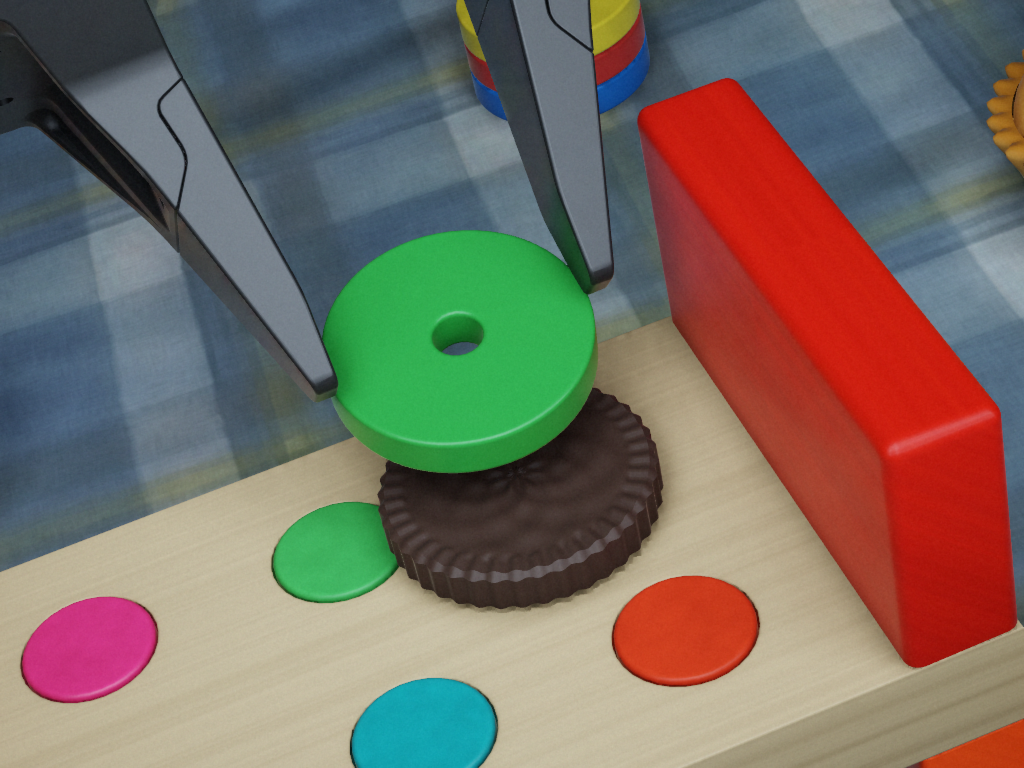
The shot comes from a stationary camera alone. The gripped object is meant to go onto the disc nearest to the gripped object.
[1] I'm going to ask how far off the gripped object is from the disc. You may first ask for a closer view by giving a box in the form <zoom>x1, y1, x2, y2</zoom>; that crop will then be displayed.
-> <zoom>260, 258, 770, 768</zoom>
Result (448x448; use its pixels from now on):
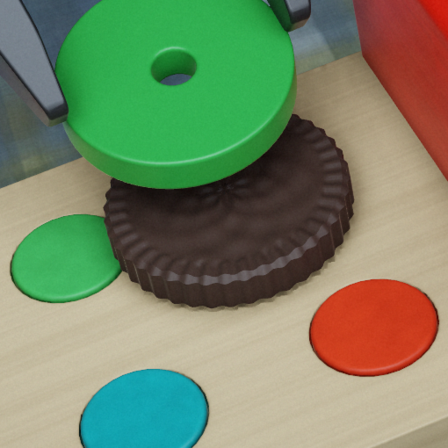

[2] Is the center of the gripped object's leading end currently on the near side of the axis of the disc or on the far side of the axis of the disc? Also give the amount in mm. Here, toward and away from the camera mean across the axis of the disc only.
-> 9 mm to the far side

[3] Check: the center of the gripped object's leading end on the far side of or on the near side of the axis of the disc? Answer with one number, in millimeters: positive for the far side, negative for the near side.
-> 9

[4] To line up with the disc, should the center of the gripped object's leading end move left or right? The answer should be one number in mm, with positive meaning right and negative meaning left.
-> 4

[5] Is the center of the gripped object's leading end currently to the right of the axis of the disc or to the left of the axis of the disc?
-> Left

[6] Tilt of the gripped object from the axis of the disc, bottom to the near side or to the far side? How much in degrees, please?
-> 11.6° to the far side

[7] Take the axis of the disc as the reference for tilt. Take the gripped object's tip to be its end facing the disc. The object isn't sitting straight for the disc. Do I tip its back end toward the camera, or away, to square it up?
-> Away

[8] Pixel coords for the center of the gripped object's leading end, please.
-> (178, 92)

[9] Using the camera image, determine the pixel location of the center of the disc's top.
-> (223, 185)

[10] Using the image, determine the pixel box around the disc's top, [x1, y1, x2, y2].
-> [104, 103, 344, 274]

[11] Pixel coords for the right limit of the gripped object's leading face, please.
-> (294, 66)

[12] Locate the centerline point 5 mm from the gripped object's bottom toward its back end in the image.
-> (175, 75)

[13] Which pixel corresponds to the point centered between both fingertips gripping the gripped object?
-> (188, 70)

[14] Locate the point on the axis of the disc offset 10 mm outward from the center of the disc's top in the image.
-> (213, 145)

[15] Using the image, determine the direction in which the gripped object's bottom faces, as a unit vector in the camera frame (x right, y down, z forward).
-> [0.10, 0.60, 0.79]

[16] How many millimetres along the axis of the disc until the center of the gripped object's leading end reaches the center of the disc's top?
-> 16 mm

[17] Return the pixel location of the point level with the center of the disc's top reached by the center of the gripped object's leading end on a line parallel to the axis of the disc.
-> (194, 157)

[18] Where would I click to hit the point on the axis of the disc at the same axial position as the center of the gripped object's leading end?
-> (207, 121)

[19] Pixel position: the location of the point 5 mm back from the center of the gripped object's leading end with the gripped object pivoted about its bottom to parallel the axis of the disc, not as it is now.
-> (172, 72)
